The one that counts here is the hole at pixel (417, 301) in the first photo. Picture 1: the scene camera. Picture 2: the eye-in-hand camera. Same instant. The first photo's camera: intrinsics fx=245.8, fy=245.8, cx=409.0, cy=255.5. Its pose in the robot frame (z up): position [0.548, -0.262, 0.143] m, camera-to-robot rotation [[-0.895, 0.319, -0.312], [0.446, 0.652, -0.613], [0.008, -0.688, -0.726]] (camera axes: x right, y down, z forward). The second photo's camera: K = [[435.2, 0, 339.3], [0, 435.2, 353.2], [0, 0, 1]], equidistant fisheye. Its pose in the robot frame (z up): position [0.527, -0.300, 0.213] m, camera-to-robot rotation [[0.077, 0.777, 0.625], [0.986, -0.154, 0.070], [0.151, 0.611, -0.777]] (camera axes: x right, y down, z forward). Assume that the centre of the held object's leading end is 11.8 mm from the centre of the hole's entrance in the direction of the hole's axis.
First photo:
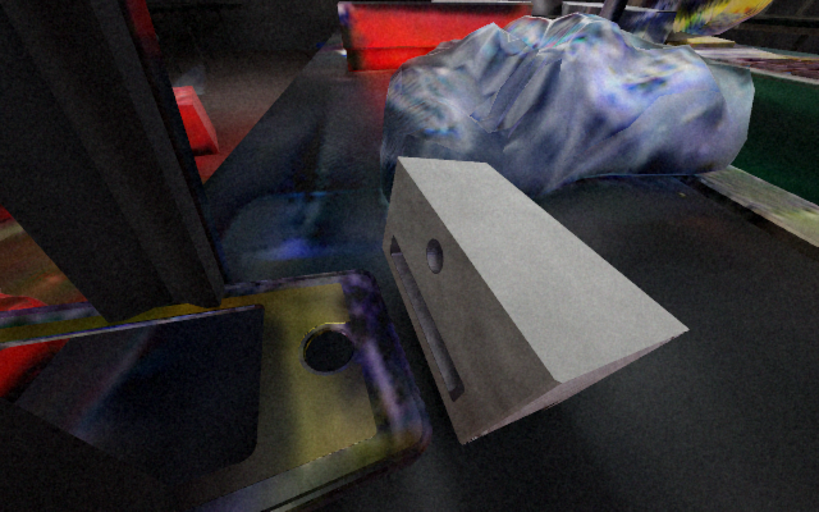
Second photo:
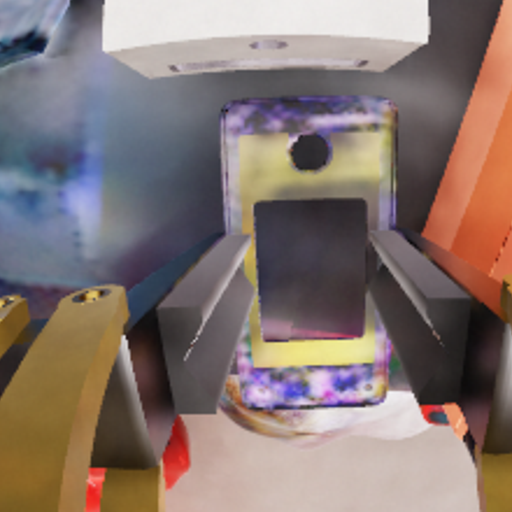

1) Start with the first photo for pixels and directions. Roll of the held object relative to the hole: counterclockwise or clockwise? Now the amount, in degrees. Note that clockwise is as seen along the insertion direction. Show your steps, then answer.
Across its leading end, its midline runs from (371, 276) to (434, 441)
Matched to the hole, that would run from (372, 271) to (432, 444)
So it's rolled about 5° counterclockwise
Answer: counterclockwise, 5 deg
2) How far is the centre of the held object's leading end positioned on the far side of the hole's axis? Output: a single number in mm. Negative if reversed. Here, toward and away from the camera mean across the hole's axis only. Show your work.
The first photo: leading end at (395, 337), hole at (417, 301)
The second photo: leading end at (308, 97), hole at (268, 61)
Let g be the gap along the axis, d the offset away from the first photo's camera, and s the offset downward in the first photo
s ≈ 8.9 mm
In the first photo it looks 7.5 mm out along the axis: 0.92 g + 0.39 d - 0.02 s = 7.5
In the second photo it looks 11.8 mm across the axis (right is positive): -0.49 d + 0.87 s = 11.8
Solving: g = 11.9 mm, d = -8.3 mm
Answer: -8.3
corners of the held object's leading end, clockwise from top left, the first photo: (372, 269), (438, 436), (431, 446), (371, 282)
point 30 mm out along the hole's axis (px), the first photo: (320, 318)
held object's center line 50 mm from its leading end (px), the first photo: (149, 398)
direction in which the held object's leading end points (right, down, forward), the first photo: [0.91, -0.10, 0.39]
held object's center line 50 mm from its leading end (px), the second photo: (311, 258)
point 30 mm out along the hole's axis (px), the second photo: (268, 157)
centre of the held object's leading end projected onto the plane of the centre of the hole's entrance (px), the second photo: (309, 59)
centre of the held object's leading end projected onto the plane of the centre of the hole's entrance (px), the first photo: (433, 328)
